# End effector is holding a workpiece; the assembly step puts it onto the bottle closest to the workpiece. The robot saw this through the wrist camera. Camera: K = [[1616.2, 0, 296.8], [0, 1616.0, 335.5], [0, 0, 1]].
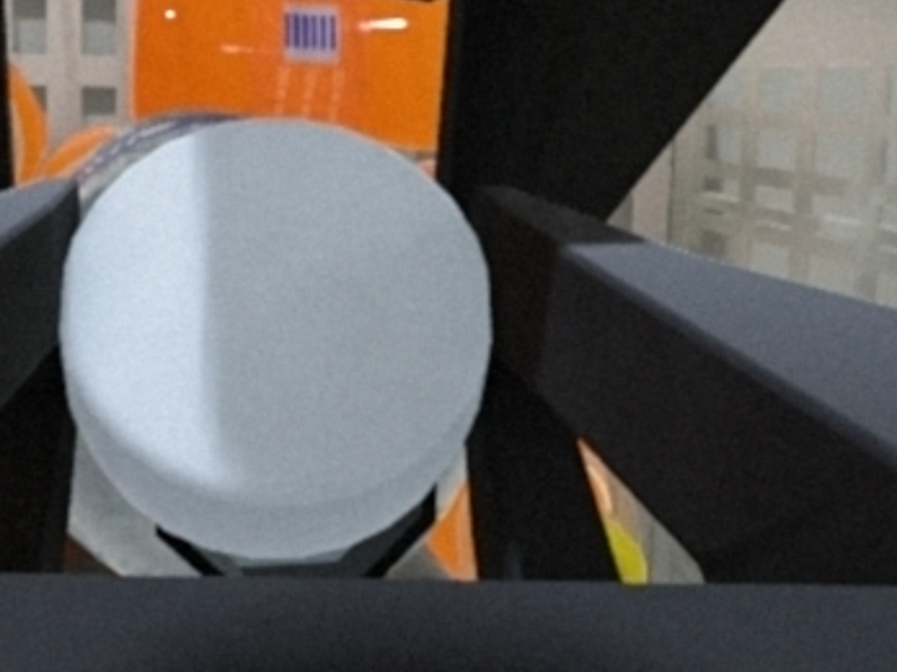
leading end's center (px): [273, 367]
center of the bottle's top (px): [296, 471]
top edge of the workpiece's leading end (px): [269, 192]
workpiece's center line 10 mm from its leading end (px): [276, 307]
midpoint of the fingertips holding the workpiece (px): [274, 260]
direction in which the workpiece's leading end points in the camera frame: [-0.04, 0.43, 0.90]
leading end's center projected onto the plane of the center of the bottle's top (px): [259, 345]
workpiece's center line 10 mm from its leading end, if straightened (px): [289, 392]
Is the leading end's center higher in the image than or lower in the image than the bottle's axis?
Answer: higher
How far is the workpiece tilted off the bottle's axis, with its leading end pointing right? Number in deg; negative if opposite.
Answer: 3.8
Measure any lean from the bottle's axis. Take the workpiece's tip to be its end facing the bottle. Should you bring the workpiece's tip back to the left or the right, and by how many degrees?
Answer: The left, 3.8°
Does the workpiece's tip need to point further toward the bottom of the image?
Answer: No
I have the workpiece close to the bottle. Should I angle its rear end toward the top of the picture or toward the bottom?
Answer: Bottom
